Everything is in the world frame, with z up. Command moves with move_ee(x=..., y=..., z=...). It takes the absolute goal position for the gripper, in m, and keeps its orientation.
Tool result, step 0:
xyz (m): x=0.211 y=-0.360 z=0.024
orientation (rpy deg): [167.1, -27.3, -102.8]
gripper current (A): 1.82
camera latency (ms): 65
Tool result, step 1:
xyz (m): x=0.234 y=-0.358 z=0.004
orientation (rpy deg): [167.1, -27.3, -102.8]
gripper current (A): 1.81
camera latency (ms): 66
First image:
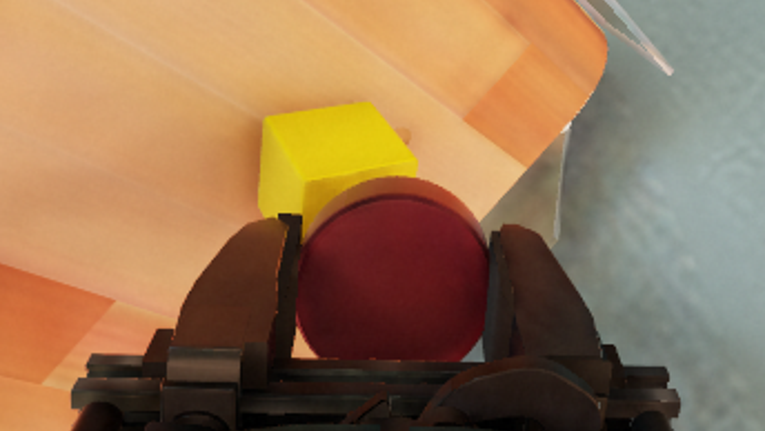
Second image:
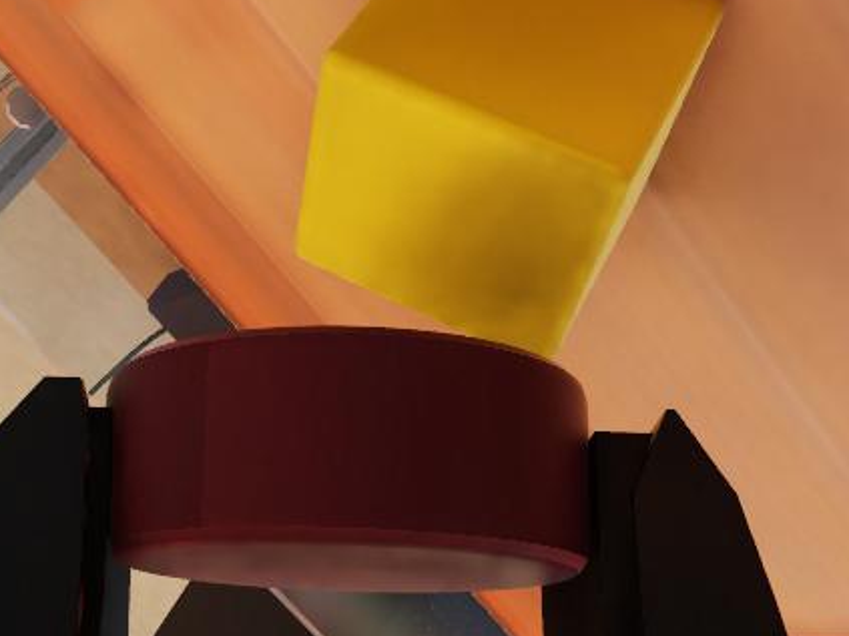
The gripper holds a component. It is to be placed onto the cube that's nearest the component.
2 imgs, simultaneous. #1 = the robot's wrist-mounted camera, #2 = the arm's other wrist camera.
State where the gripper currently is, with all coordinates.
x=0.234 y=-0.358 z=0.004
